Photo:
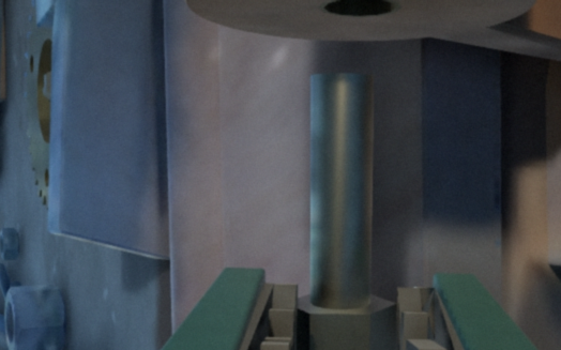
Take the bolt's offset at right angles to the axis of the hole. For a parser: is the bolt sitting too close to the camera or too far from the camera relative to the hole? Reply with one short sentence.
It is too far from the camera.

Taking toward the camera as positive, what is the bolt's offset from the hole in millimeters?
-2.2 mm

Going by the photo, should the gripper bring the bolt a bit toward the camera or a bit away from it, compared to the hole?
A bit toward the camera, 2.2 mm.

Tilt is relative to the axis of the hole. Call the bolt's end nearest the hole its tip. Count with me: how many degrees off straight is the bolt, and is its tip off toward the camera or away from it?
4 degrees, toward the camera.

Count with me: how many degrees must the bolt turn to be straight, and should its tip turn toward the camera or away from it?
4 degrees, away from the camera.

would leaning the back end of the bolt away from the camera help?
no

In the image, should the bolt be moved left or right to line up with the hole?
Right

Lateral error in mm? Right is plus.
-1.6 mm

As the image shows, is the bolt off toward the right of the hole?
No
